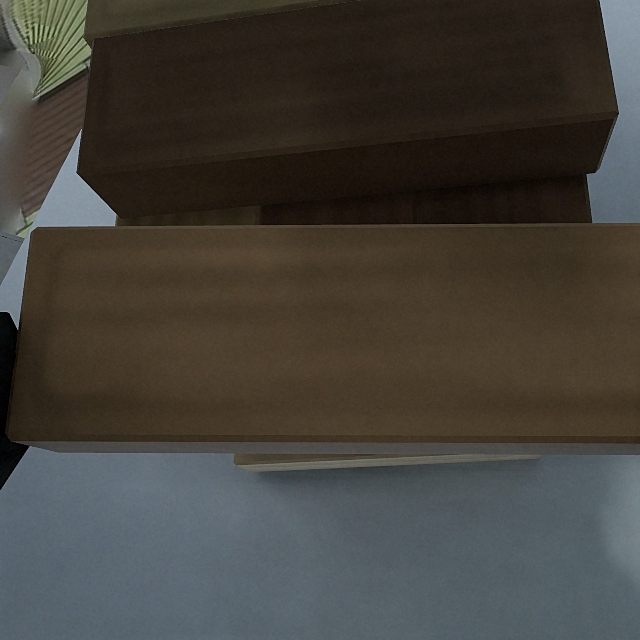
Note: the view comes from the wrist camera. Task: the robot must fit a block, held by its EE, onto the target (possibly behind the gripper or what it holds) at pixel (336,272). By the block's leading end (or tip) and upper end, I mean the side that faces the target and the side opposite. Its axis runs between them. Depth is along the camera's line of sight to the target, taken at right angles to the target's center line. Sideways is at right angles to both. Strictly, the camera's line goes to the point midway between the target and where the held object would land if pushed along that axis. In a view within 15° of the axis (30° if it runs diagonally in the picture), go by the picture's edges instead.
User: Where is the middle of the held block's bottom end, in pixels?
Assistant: (352, 357)

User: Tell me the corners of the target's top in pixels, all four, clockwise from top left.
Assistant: (257, 204), (417, 190), (425, 349), (251, 357)

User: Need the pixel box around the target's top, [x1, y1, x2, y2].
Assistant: [251, 190, 425, 357]

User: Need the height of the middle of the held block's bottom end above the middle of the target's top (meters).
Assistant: 0.008 m

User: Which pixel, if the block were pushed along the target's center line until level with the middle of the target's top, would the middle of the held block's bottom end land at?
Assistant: (360, 374)

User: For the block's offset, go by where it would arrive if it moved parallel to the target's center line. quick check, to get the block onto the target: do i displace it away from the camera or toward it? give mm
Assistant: away from the camera, 14 mm

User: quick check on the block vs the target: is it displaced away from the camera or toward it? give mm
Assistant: toward the camera, 14 mm

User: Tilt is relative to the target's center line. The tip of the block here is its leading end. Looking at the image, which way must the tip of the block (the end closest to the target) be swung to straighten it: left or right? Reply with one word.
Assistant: right

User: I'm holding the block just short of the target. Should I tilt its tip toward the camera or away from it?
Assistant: Toward the camera.

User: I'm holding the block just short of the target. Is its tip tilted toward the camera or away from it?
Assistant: Away from the camera.

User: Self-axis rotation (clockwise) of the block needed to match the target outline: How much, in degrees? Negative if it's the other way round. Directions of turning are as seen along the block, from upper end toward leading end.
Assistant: -1
